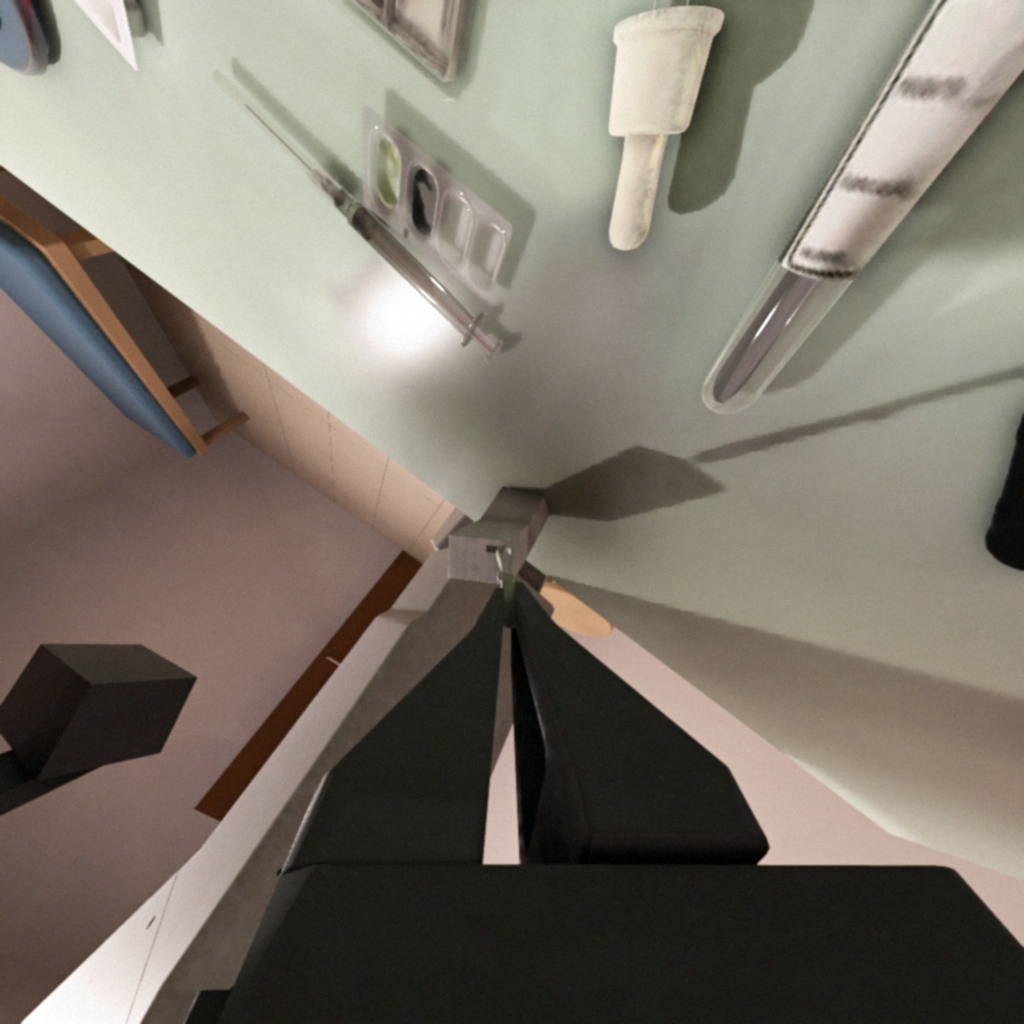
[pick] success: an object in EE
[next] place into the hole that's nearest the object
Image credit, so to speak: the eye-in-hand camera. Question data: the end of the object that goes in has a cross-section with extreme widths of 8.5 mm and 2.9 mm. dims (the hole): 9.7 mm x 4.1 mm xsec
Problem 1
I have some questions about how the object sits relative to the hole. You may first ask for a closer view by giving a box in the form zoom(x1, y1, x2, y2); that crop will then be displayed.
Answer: zoom(440, 490, 540, 590)
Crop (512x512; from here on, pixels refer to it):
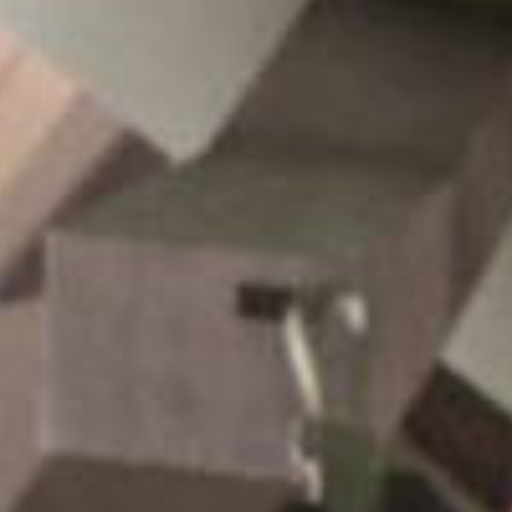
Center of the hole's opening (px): [279, 304]
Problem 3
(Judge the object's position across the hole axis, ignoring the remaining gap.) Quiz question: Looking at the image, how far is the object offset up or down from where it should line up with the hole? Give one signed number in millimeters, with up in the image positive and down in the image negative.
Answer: +2.2 mm
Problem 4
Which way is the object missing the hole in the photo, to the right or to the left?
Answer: It's missing it to the right.
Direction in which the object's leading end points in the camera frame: [-0.04, -0.18, 0.98]
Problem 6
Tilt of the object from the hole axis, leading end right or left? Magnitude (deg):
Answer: Left, 15 degrees
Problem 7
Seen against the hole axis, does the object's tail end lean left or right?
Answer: Right
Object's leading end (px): [331, 291]
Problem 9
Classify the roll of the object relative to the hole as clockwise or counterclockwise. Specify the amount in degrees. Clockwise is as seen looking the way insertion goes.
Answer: Clockwise, 7 degrees
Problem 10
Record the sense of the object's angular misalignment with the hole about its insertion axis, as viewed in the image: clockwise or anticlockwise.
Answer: clockwise
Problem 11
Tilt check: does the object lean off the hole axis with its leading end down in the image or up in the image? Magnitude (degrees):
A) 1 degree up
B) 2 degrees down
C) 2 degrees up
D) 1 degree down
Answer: C
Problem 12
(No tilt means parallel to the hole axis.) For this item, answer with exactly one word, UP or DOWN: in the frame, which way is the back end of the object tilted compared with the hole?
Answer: DOWN
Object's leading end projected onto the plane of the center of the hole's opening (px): [335, 287]
